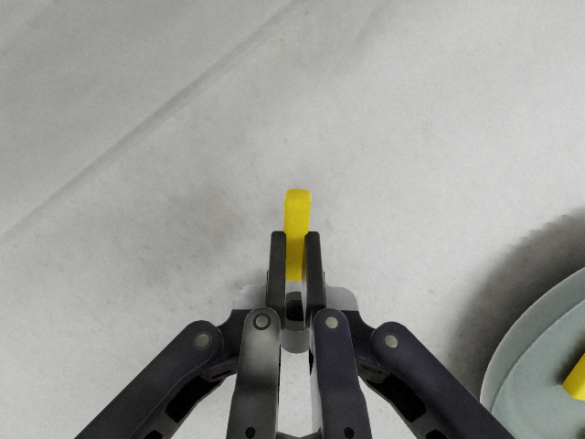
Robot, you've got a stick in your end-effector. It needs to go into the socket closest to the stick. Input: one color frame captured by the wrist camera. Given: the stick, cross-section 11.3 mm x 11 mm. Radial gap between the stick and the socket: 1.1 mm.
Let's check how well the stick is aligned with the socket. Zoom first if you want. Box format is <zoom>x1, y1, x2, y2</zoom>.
<zoom>210, 210, 350, 350</zoom>
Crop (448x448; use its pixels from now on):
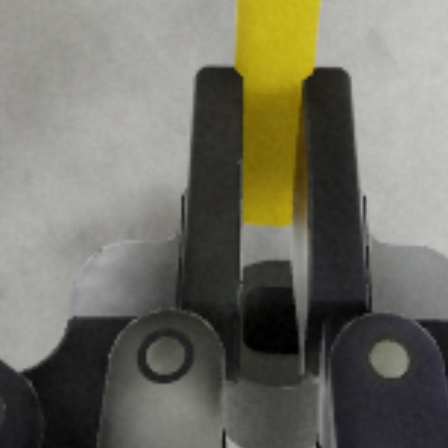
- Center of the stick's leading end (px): [266, 205]
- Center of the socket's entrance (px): [279, 319]
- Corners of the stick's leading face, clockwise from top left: [238, 177], [298, 182], [296, 233], [232, 229]
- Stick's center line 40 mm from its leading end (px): [277, 22]
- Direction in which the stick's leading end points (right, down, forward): [-0.03, 0.74, 0.67]
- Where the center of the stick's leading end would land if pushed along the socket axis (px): [264, 302]
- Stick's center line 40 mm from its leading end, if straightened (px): [270, 19]

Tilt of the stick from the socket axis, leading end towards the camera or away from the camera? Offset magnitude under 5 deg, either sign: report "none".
none

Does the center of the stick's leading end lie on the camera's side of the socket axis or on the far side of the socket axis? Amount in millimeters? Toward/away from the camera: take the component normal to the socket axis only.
Far side, 3.4 mm

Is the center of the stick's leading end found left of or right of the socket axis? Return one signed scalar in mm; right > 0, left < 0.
-2.8

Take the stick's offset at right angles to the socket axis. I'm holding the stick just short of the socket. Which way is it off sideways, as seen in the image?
Left.

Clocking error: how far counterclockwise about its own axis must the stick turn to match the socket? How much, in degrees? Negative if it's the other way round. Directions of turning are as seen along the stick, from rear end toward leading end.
1
